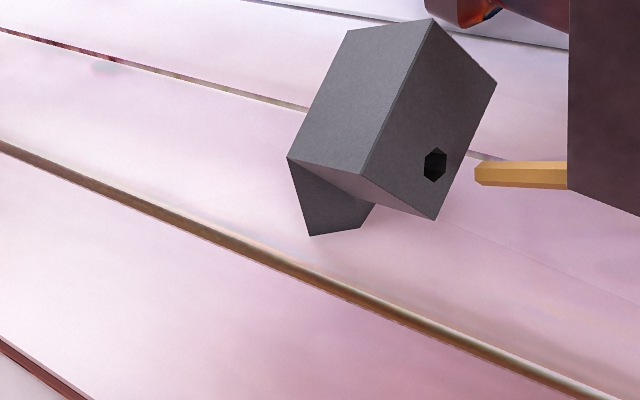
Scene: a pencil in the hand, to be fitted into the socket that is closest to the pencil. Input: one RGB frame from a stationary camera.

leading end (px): [482, 173]
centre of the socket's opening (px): [435, 165]
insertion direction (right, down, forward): [-0.54, -0.18, 0.82]
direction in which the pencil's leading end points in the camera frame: [-0.47, -0.06, 0.88]
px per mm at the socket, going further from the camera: 2.6
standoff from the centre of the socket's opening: 11 mm
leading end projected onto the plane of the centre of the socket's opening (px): [449, 167]

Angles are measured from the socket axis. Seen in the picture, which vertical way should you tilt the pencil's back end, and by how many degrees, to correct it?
Down, 6°

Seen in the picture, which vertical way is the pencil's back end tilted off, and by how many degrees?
Up, 6°

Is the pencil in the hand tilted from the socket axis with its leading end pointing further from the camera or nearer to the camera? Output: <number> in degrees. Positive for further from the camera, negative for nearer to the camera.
6

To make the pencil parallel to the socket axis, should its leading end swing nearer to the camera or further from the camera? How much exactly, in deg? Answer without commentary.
6° nearer

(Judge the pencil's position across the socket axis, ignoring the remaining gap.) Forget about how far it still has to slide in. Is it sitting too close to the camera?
No

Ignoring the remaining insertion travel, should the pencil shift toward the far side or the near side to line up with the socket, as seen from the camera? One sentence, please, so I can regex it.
It should shift toward the near side.
